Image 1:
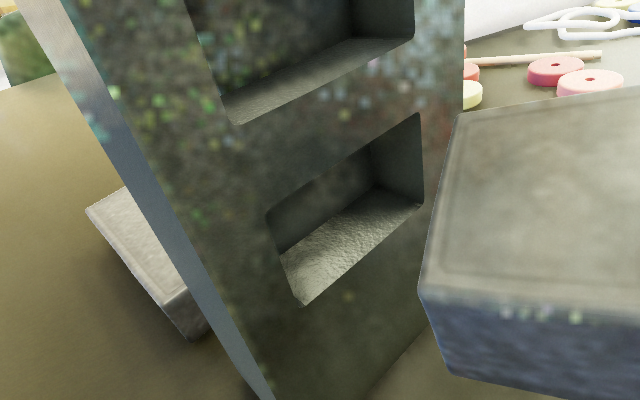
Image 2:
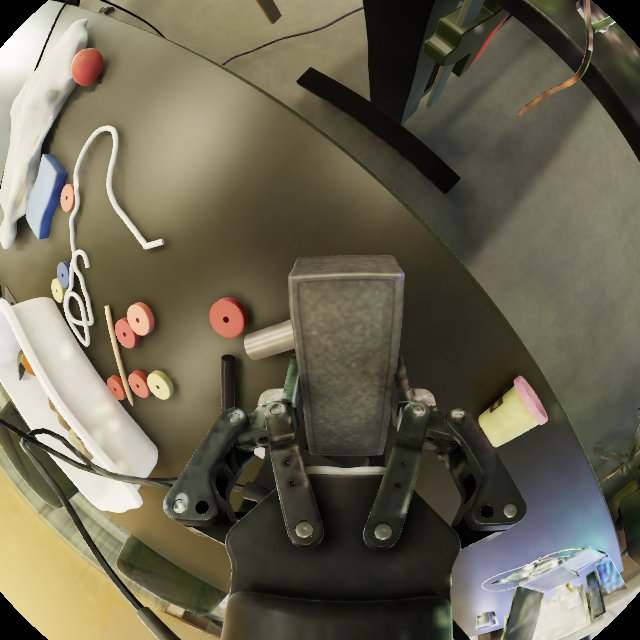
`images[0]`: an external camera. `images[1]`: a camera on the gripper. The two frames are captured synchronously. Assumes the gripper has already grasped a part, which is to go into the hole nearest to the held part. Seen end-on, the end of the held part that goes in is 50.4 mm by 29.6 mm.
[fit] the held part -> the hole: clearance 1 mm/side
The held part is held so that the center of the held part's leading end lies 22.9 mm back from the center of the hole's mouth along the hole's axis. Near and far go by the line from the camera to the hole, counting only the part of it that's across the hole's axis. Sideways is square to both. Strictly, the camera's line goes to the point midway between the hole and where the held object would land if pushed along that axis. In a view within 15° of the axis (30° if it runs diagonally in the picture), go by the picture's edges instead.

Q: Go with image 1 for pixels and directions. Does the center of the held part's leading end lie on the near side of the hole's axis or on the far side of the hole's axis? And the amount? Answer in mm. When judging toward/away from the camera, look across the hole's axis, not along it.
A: far side, 1.6 mm
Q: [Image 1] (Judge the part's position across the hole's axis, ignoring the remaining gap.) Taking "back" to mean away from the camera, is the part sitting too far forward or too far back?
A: too far back
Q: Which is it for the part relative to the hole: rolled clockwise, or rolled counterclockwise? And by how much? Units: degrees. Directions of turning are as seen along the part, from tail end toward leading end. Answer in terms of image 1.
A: counterclockwise, 10°
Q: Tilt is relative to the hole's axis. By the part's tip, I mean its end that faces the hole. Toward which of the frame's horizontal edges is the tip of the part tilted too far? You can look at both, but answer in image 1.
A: Toward the bottom edge
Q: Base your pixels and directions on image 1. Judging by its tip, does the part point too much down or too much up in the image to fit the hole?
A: down
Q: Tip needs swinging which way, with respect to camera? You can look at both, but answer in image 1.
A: Away from the camera.
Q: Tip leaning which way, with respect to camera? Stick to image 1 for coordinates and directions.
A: Toward the camera.
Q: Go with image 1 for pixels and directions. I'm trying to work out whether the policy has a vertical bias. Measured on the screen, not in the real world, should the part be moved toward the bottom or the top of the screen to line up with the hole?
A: Bottom
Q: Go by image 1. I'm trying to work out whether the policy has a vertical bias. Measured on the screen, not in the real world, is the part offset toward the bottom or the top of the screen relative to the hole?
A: Top
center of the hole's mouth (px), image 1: (361, 207)
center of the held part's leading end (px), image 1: (448, 232)
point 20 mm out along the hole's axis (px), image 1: (428, 237)
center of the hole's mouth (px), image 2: (337, 459)
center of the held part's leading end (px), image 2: (346, 440)
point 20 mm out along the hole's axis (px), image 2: (348, 444)
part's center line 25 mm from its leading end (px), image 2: (346, 417)
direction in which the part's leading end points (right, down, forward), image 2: [0.05, 0.88, 0.47]
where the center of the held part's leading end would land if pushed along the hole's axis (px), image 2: (333, 458)
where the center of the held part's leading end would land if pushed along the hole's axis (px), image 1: (369, 199)
